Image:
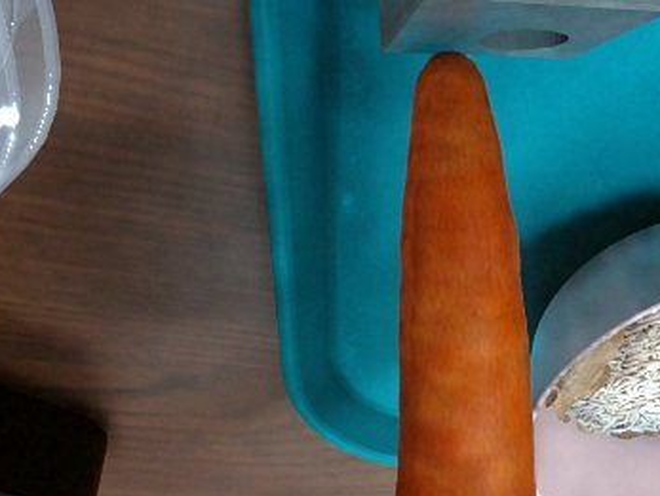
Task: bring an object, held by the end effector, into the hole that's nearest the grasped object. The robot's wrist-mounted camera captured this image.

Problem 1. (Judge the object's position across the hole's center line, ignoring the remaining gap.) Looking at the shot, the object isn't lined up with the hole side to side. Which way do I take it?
Right
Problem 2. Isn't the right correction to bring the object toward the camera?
No
